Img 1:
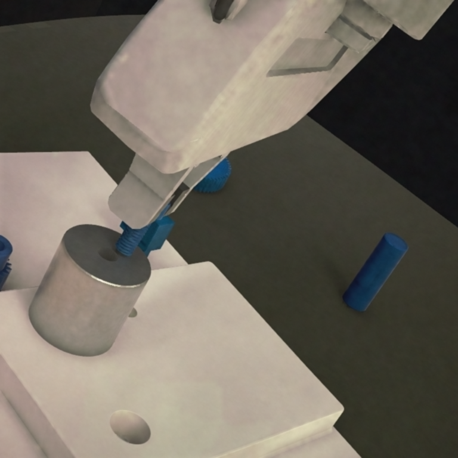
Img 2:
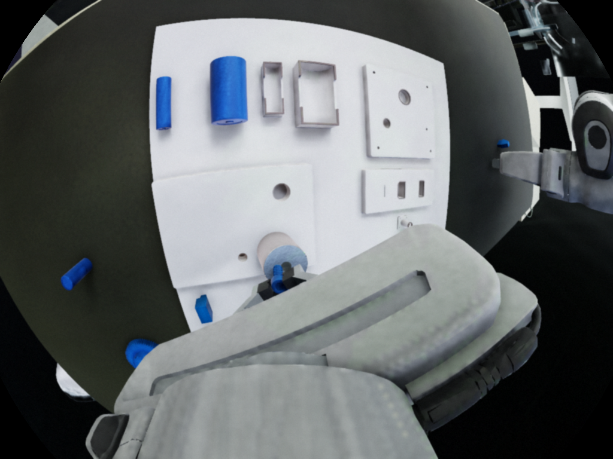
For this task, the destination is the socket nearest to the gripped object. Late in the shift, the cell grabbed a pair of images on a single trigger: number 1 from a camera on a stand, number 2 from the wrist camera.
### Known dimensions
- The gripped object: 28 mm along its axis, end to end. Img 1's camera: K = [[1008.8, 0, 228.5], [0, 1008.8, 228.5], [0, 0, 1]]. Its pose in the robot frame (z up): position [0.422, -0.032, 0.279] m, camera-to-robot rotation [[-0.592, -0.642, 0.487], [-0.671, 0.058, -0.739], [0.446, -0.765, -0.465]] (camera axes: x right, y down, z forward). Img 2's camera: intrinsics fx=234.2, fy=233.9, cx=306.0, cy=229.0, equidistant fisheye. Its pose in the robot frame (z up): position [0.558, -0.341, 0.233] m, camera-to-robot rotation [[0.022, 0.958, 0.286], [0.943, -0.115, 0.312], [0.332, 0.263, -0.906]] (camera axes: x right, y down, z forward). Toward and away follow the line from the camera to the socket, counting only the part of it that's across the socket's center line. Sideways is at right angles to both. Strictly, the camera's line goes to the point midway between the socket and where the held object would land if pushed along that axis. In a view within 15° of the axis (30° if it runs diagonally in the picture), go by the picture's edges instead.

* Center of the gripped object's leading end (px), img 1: [122, 250]
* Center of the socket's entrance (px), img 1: [108, 254]
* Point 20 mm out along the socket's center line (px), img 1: [127, 216]
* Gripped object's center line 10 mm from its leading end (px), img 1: [134, 230]
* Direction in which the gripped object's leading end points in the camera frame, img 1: [-0.53, 0.79, 0.31]
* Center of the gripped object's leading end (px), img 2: [277, 268]
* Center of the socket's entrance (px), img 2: [286, 266]
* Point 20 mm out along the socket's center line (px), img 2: [292, 277]
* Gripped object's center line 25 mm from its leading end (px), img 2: [279, 284]
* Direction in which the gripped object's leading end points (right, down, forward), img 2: [-0.17, -0.32, 0.93]
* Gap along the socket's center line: 1.1 mm
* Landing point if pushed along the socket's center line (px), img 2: [277, 268]
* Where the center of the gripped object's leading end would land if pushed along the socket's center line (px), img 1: [121, 252]

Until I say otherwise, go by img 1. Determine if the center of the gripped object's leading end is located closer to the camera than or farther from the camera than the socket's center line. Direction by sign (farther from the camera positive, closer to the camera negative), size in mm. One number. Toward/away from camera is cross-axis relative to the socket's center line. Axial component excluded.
+6.1

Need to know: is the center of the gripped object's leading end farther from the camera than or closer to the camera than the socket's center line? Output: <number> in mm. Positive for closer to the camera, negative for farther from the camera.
-6.1

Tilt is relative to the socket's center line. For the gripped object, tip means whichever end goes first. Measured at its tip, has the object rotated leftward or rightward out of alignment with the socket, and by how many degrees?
Leftward, 4°

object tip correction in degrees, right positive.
4

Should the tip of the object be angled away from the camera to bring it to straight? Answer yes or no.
yes

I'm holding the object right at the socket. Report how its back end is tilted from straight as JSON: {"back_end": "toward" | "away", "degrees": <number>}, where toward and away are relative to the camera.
{"back_end": "away", "degrees": 9}

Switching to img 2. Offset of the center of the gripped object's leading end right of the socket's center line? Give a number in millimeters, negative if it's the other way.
-7.1

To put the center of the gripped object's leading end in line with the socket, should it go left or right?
Right
